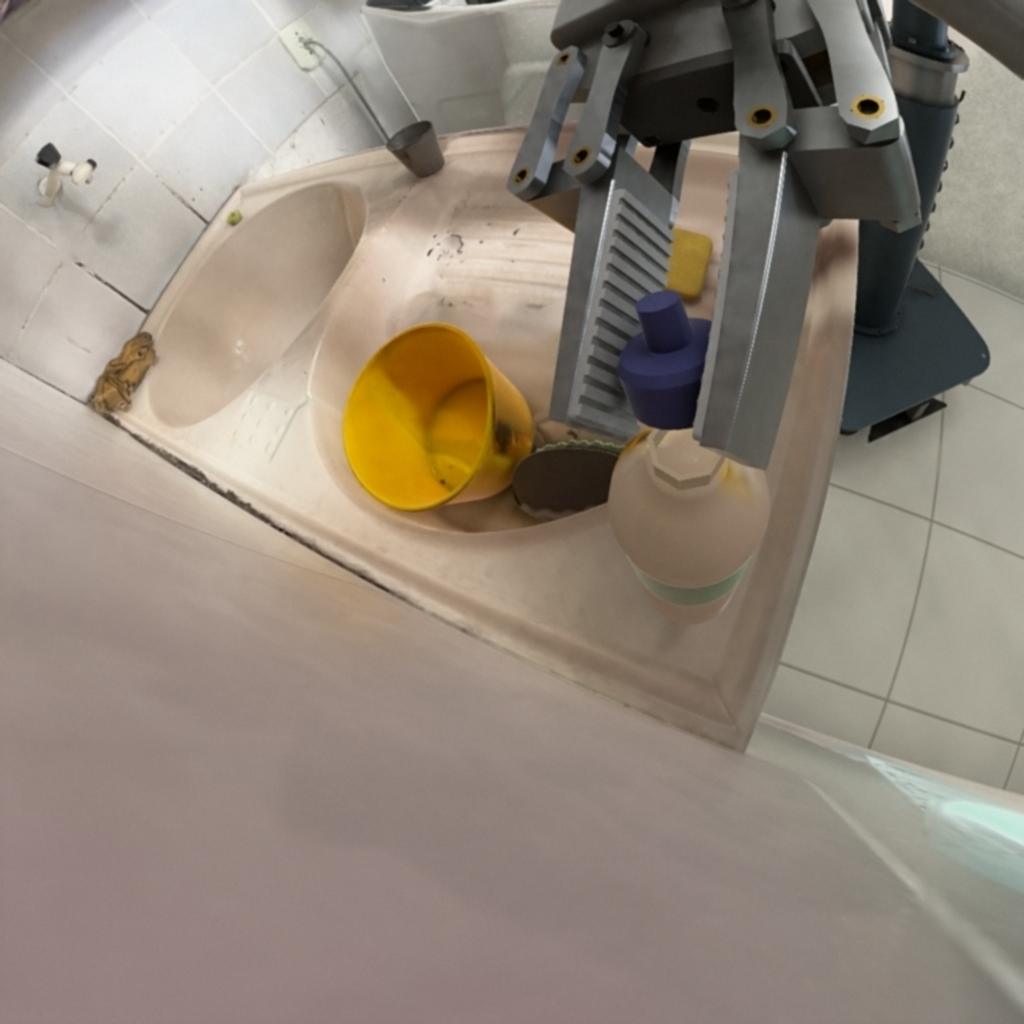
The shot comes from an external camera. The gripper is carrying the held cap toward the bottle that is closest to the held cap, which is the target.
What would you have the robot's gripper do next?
Swing the held cap's back end 10° to the right and 24° nearer to the camera, pivoting on its leading end. Shift the held cap 1 mm to the left and 2 mm nearer to the camera. Then guide it straight on.
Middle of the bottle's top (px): (685, 443)
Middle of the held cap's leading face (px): (686, 392)
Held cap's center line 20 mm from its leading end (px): (660, 309)
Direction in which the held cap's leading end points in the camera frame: [0.43, 0.66, 0.62]
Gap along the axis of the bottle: 20 mm
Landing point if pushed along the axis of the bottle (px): (689, 434)
